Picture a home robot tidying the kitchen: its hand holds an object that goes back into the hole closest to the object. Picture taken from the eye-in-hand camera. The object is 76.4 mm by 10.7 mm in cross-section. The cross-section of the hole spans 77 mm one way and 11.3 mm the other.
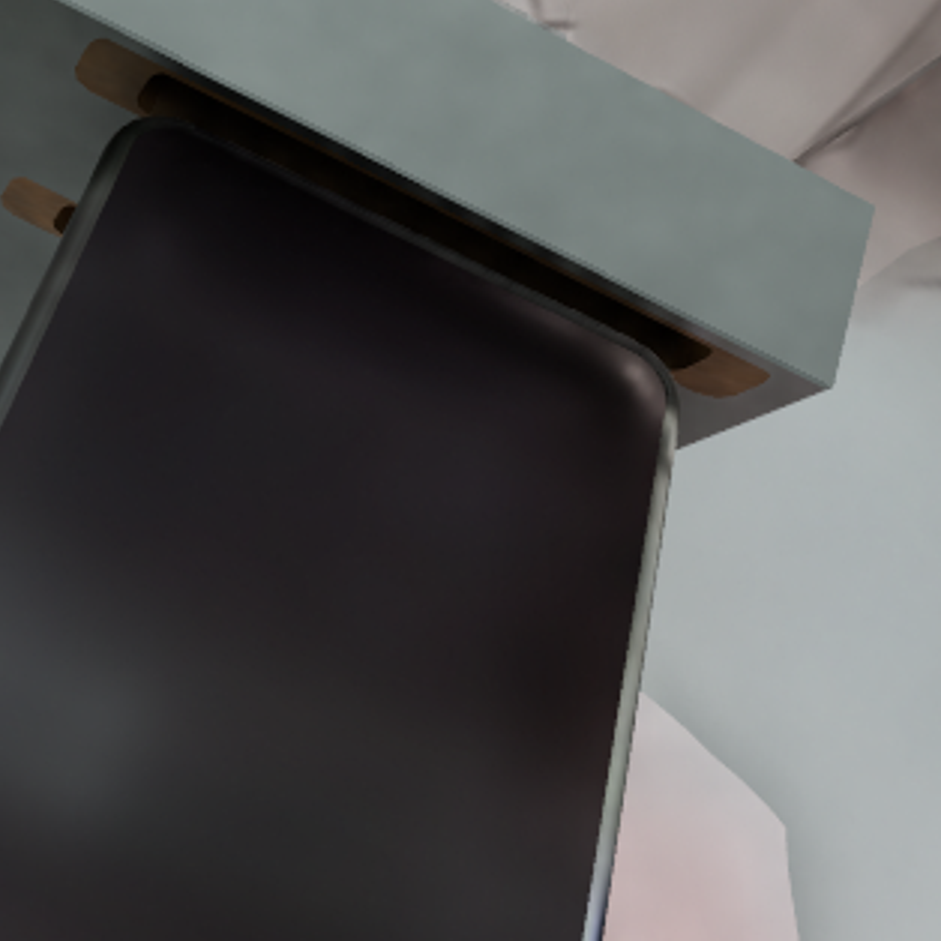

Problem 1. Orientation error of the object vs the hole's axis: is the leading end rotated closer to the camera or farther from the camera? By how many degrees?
16° farther
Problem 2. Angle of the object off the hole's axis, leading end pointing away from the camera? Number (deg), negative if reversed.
16
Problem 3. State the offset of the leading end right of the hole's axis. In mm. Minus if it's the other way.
-2.0
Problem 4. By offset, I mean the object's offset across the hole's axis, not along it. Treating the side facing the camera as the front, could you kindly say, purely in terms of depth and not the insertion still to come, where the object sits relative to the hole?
Behind it
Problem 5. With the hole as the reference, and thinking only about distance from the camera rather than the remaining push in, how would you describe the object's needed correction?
Closer to the camera
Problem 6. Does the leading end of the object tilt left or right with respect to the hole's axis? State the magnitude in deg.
2° left
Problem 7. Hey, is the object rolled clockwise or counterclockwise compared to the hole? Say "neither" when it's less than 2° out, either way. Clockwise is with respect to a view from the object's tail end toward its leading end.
Counterclockwise
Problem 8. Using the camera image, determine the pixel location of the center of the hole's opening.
(428, 231)
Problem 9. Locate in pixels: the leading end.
(403, 251)
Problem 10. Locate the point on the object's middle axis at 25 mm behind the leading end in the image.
(356, 406)
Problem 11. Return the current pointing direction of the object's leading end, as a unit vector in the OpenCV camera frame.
[0.25, -0.72, 0.65]
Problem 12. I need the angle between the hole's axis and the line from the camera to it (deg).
63
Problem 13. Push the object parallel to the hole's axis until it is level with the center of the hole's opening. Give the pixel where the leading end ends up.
(408, 238)
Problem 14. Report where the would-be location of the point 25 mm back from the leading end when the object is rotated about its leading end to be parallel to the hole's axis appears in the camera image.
(339, 432)
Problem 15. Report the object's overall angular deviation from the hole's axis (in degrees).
17
